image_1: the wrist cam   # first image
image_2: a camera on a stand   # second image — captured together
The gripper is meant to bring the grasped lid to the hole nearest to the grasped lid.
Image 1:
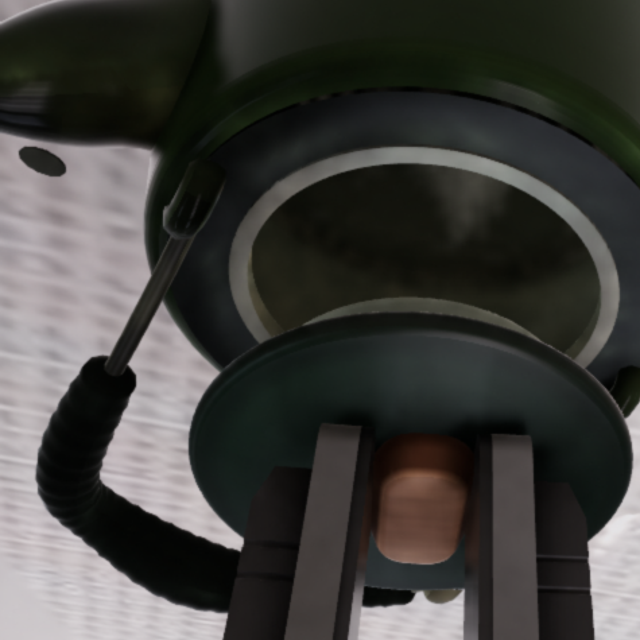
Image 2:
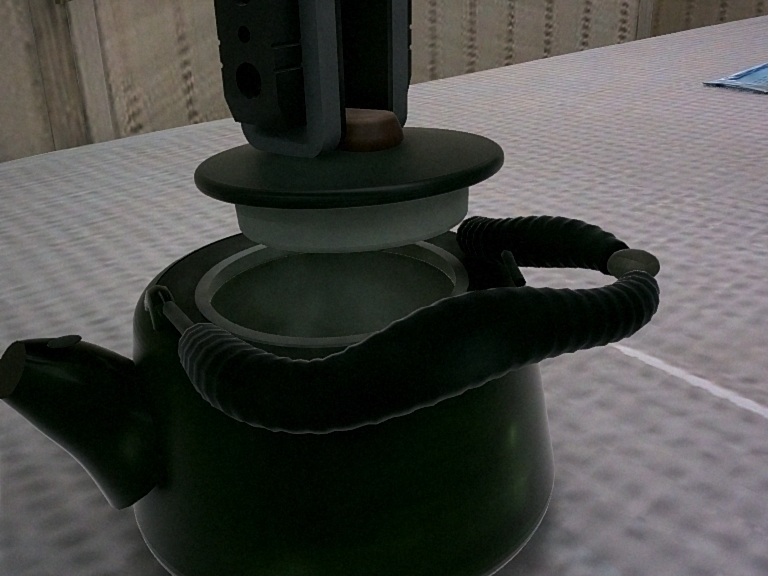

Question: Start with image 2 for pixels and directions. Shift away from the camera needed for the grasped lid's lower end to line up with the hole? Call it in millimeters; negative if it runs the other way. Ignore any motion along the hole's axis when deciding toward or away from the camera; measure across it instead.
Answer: 4.0
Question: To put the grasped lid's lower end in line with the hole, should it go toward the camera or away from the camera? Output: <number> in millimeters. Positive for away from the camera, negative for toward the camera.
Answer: 4.0
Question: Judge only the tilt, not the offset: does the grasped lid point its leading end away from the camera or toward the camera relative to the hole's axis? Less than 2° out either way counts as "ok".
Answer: Toward
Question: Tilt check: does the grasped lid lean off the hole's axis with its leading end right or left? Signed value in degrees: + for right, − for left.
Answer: 1
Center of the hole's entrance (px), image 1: (425, 302)
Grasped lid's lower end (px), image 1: (418, 407)
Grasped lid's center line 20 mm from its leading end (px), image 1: (410, 520)
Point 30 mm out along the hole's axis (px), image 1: (407, 466)
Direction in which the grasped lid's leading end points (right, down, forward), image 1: [-0.02, -0.73, 0.68]
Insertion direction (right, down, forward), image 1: [0.02, -0.76, 0.64]
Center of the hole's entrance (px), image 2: (332, 278)
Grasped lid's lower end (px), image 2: (354, 217)
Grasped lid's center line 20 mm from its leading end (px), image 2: (346, 120)
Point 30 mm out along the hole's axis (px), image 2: (323, 143)
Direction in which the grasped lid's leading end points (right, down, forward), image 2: [0.06, 0.93, 0.36]
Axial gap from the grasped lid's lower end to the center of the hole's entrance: 15.1 mm
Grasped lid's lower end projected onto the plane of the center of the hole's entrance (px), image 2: (357, 284)
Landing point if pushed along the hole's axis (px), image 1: (426, 331)
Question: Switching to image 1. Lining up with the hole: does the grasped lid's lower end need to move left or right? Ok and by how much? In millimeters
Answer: Left, 0.7 mm
